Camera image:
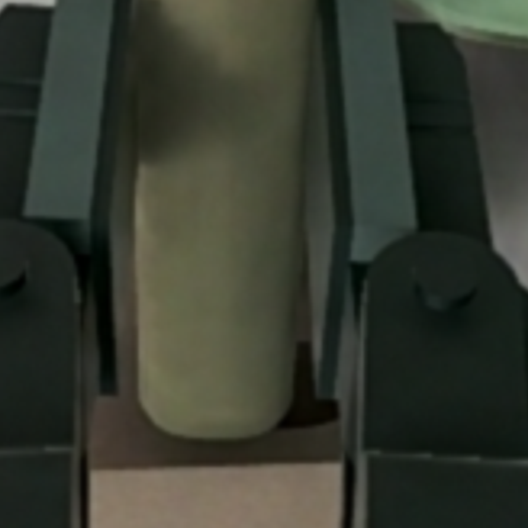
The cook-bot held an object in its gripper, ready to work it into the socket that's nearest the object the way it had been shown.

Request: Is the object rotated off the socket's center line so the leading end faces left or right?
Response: left
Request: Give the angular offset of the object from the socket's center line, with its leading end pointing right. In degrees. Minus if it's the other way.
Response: -7
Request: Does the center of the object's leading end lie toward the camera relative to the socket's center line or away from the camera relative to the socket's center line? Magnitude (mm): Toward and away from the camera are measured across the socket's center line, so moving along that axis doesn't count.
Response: 2.2 mm toward
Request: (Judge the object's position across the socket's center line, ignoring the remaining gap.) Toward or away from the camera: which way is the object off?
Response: Toward the camera
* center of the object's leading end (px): [215, 399]
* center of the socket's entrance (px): [287, 384]
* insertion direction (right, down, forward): [0.02, 0.68, 0.73]
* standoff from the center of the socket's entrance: 1.4 mm
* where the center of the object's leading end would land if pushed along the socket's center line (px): [217, 407]
